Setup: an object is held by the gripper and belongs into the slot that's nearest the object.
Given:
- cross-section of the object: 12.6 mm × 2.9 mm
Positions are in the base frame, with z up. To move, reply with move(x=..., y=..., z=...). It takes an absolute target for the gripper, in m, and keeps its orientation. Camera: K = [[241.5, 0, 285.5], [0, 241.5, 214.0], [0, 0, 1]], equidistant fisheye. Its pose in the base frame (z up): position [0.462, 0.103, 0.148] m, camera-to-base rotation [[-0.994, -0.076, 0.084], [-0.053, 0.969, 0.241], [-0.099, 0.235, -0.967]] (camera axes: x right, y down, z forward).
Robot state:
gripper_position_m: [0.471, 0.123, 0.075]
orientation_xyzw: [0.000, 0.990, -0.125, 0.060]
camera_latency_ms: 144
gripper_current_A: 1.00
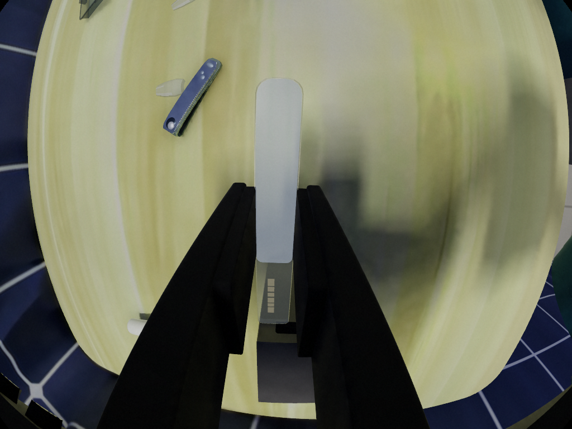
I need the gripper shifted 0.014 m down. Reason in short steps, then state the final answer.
Now at [0.471, 0.123, 0.075]
Move by [0.000, 0.000, -0.014]
x: 0.471 + 0.000 = 0.471
y: 0.123 + 0.000 = 0.123
z: 0.075 - 0.014 = 0.061
Answer: move(x=0.471, y=0.123, z=0.061)
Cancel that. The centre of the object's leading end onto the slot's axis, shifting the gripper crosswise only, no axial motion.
move(x=0.461, y=0.123, z=0.077)
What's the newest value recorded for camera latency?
144 ms
